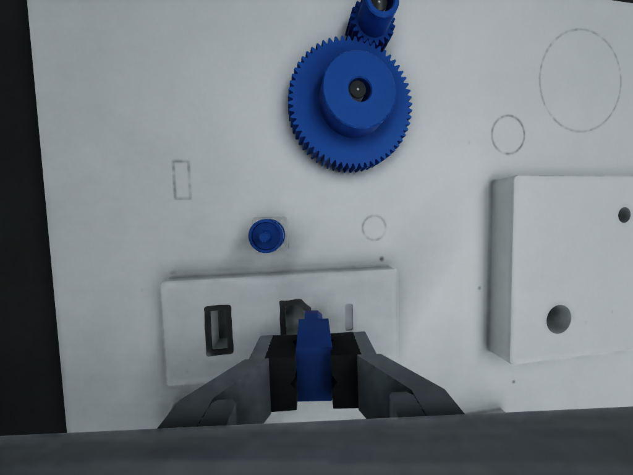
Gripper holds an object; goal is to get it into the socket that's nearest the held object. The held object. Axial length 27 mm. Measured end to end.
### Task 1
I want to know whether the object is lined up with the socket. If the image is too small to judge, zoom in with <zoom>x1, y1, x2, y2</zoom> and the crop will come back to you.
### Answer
<zoom>230, 280, 370, 420</zoom>
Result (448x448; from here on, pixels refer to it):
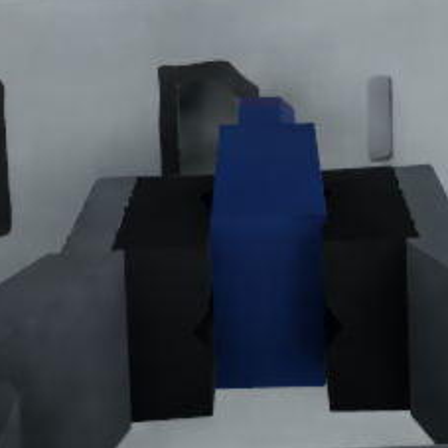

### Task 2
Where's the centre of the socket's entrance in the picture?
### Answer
(210, 137)

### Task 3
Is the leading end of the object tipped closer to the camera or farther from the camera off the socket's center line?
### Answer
Closer

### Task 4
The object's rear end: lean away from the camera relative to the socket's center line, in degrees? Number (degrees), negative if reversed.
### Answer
7

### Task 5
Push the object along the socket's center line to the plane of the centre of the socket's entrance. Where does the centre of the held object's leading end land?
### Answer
(260, 122)

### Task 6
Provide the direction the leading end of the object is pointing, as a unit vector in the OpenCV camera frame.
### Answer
[-0.02, -0.19, 0.98]

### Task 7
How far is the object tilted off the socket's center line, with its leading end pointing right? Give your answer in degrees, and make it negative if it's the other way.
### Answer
7

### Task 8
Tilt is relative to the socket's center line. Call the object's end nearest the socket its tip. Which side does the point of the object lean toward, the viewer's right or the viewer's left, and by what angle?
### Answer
The viewer's right, 7°

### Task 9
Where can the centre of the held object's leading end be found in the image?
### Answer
(266, 149)

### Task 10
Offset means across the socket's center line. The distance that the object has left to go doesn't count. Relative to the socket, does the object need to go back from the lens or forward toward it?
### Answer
Back from the lens, 0.7 mm.

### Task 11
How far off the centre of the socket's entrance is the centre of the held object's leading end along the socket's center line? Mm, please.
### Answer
9.0 mm
